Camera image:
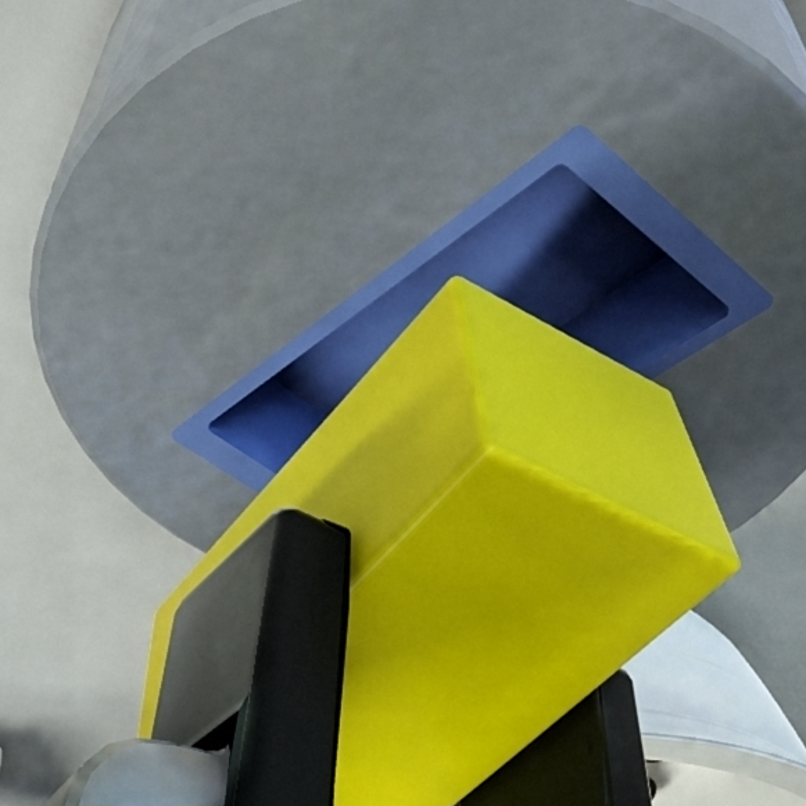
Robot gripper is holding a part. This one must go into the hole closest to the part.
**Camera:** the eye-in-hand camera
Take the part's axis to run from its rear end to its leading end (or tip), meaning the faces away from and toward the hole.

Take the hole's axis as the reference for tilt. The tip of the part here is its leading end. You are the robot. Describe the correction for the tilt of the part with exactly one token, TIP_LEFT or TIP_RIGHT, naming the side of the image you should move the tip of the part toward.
TIP_RIGHT
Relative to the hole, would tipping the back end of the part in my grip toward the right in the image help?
No
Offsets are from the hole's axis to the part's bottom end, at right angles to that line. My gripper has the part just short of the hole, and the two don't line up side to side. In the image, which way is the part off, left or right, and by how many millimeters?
Left, 7.2 mm
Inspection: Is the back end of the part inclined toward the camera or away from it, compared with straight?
The back end is inclined 7° toward the camera.
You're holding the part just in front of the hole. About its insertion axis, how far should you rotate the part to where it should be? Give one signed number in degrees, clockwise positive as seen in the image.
+9°
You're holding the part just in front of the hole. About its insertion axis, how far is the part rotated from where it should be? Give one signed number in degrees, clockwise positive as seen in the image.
-9°
